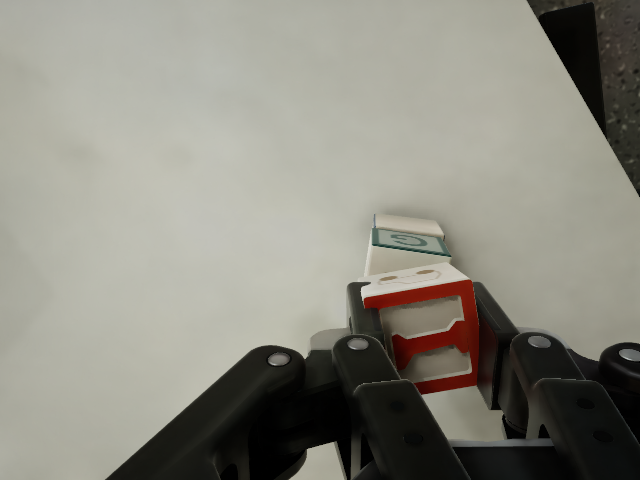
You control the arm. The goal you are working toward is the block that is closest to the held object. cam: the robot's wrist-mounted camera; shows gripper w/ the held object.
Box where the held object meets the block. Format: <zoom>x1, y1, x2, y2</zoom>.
<zoom>280, 180, 490, 390</zoom>
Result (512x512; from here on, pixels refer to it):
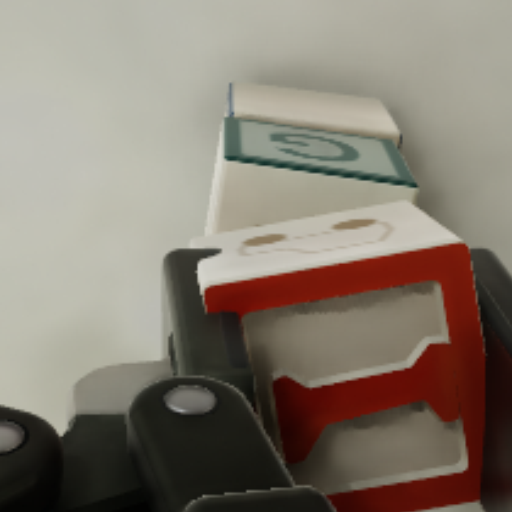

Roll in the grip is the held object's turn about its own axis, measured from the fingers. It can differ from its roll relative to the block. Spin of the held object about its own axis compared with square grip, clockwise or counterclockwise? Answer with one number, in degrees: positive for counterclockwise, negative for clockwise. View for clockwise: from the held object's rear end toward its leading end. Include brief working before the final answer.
Across its leading end, its midline runs from (206, 345) to (426, 306)
Square in the fingers, that would run from (204, 325) to (427, 326)
So it's rolled about 10° counterclockwise
=> 10

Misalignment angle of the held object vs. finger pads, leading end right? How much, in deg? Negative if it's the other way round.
2

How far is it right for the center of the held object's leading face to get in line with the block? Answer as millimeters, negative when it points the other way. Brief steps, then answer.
Leading end at (316, 326), block at (305, 263)
Gap along the axis ≈ 26.9 mm
Pushed straight on, it lands at (303, 262)
Its miss has a component of 1.3 px left
Scale that way ≈ 6.56 px/mm
Offset = 1.3 / 6.56 = 0.2 mm
=> 0.2

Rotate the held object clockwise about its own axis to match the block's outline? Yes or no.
Yes

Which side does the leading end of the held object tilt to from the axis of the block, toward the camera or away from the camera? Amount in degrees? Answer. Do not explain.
Away, 6°

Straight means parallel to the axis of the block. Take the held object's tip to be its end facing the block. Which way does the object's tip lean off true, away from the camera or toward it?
Away

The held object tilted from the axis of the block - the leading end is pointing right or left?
Left

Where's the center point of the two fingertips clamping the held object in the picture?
(319, 317)

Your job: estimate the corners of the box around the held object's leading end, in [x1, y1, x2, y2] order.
[187, 198, 443, 450]

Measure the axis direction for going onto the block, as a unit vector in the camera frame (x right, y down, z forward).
[0.09, -0.24, 0.97]

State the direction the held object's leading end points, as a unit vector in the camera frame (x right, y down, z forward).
[0.01, -0.12, 0.99]

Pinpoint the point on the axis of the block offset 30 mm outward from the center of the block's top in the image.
(319, 336)

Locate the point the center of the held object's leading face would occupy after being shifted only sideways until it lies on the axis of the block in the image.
(317, 328)
